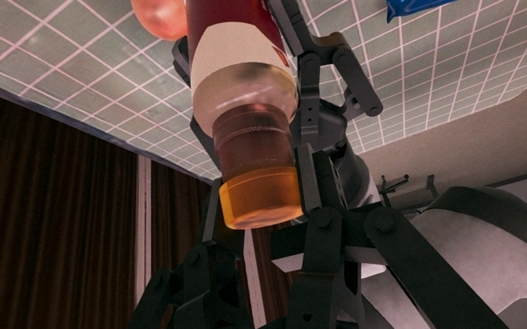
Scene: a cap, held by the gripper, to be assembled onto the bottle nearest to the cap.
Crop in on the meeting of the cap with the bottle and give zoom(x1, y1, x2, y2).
zoom(210, 100, 340, 230)
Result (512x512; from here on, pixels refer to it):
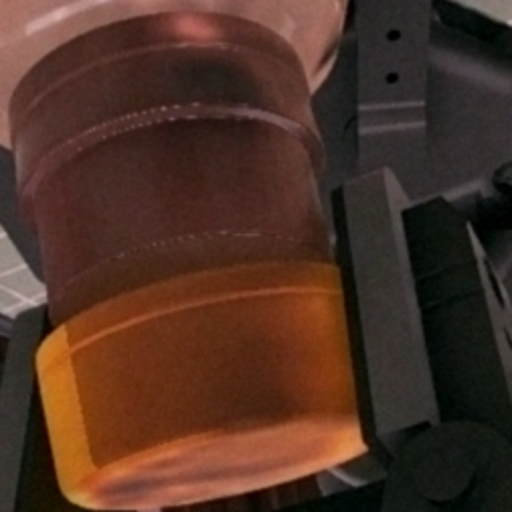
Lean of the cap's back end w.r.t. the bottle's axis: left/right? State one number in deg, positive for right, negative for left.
+2
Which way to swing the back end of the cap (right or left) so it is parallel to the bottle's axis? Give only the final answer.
Left
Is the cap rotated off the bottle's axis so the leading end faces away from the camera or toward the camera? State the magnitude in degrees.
Toward, 4 deg
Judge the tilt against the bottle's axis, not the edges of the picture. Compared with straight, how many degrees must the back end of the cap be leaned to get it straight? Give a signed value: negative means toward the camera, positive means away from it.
-4°
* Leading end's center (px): [204, 330]
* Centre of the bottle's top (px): [194, 301]
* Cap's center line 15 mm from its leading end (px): [232, 454]
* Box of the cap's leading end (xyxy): [35, 260, 368, 386]
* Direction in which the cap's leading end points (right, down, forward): [-0.21, -0.91, 0.36]
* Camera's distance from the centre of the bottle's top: 13.2 cm
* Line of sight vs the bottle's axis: 67 deg
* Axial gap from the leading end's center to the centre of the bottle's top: 4 mm
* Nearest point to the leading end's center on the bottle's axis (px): [200, 331]
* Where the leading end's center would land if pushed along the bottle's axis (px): [198, 300]
